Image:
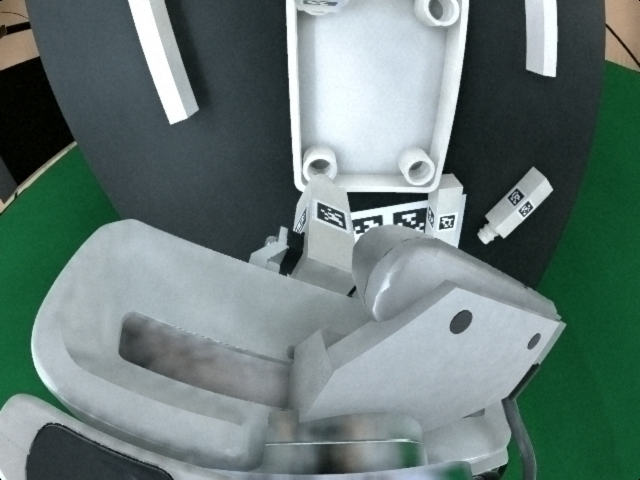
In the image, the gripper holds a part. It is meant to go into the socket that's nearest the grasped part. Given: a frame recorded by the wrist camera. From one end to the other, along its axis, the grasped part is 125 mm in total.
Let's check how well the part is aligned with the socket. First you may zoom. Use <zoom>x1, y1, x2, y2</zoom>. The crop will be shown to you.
<zoom>260, 140, 380, 260</zoom>
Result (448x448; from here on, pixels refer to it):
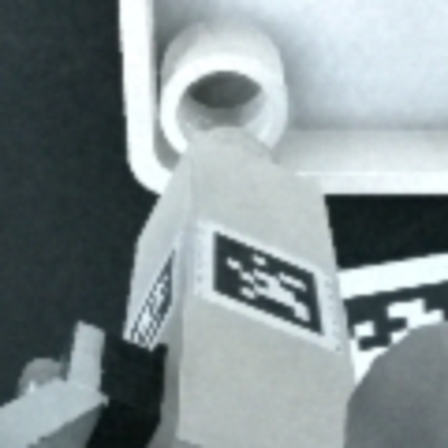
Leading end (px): (228, 163)
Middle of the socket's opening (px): (223, 114)
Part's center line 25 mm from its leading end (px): (228, 211)
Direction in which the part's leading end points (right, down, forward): [0.00, -0.59, 0.81]
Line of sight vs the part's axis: 25 deg
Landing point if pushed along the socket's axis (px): (225, 124)
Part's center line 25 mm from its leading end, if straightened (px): (231, 220)
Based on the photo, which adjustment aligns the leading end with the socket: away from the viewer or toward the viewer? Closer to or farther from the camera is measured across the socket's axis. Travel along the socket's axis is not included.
Toward
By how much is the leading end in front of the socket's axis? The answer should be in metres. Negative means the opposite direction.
-0.003
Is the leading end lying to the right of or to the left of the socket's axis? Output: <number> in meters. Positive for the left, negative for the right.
0.000
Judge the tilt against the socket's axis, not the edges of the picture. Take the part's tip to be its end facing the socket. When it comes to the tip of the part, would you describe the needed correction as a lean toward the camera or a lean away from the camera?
Toward
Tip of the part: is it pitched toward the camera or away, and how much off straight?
Away, 5°
